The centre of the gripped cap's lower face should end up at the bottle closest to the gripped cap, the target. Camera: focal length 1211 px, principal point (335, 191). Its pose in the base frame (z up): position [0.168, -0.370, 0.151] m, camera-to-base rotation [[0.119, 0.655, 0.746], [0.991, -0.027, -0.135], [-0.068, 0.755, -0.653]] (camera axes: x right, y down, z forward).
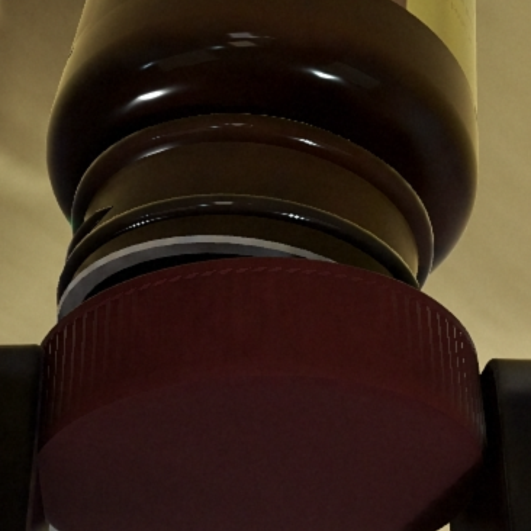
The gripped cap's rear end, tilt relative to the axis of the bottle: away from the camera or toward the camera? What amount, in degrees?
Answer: 1° away
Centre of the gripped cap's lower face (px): (257, 384)
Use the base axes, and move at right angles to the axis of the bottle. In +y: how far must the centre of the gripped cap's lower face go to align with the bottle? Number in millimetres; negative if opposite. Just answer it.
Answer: -2.8
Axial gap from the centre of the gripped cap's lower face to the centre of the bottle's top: 4.3 mm
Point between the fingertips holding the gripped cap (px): (258, 382)
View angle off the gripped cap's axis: 60°
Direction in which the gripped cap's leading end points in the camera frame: [-0.06, -0.78, 0.62]
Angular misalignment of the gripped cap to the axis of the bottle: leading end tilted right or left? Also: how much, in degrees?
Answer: 7° left
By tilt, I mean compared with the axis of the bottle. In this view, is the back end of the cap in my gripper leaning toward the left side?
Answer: No
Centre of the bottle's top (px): (237, 354)
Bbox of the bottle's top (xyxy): [55, 241, 417, 444]
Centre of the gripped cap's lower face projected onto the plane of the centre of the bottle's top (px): (262, 345)
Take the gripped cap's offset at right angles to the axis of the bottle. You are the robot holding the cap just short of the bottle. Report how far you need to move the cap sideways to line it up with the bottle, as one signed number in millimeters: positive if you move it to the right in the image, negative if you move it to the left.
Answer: -2.3 mm
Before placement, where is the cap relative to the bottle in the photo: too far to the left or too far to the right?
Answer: It's too far to the right.
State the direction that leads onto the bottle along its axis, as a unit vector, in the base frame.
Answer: [0.00, 0.00, -1.00]
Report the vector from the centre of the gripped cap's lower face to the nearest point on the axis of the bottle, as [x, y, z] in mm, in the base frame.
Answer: [1.5, -2.8, 0.0]
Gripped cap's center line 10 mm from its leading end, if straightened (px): (245, 482)
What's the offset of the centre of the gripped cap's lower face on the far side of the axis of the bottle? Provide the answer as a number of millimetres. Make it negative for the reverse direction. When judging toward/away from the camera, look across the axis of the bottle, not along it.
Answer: -2.1
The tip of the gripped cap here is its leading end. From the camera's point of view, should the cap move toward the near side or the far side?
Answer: Toward the far side.
